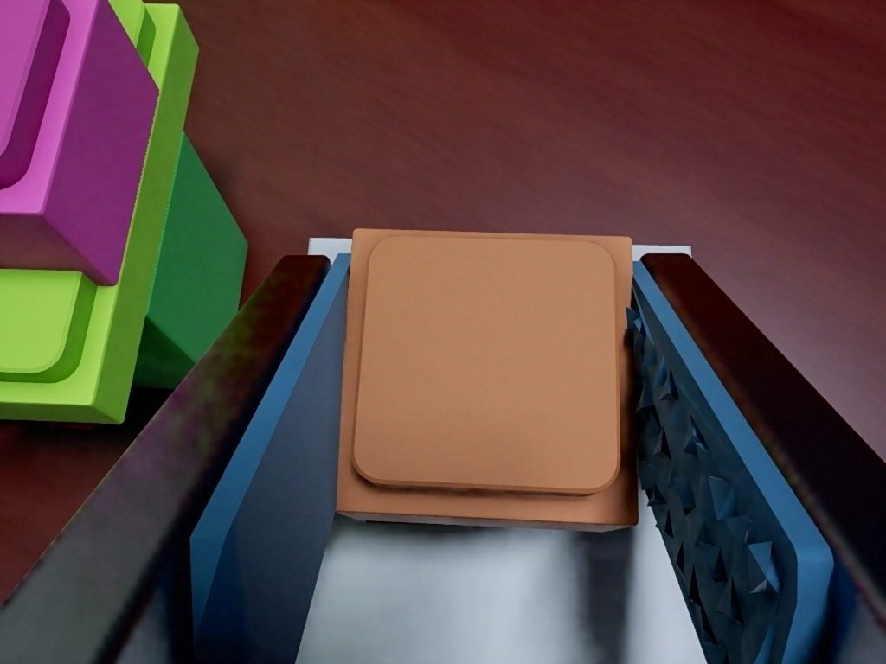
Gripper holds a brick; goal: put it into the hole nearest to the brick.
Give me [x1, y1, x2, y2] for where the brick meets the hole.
[350, 180, 810, 640]
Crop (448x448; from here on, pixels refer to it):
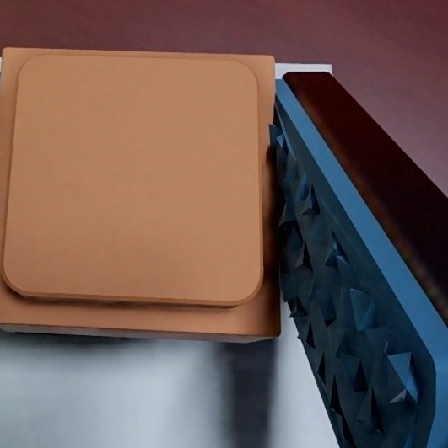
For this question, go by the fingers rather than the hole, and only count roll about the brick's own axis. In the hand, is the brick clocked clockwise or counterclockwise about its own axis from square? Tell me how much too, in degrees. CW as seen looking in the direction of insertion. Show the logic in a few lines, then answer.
Across its leading end, its midline runs from (13, 211) to (248, 221)
Square in the fingers, that would run from (13, 216) to (248, 216)
So it's rolled about 2° clockwise
So: Clockwise, 2 degrees
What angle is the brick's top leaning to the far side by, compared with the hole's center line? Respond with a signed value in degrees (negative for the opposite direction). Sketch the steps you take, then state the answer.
Leading end at (130, 216)
20 mm back along its center line: (133, 180)
If it were straight, that would be at (134, 166)
The difference has a component of 13.9 px to the near side
At about 8.62 px/mm, that's 13.9 / 8.62 = 1.6 mm
Its top leans asin(1.6 / 20) = 5° that way, so its leading end points to the far side
So: -5
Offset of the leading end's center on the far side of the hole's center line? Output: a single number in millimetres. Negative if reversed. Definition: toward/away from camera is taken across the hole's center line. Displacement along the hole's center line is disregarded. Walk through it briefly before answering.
Leading end at (130, 216), hole at (131, 214)
Gap along the axis ≈ 6.6 mm
Pushed straight in, it lands at (129, 229)
Its miss has a component of 15.2 px to the near side
Scale that way ≈ 6.71 px/mm
Offset = 15.2 / 6.71 = 2.3 mm
So: -2.3
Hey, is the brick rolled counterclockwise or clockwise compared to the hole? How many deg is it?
Clockwise, 1 degree
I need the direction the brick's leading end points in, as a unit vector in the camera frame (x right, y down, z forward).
[0.04, 0.29, 0.96]
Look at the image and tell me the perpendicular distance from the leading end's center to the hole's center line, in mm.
2.3 mm
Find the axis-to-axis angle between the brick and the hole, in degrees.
5 degrees
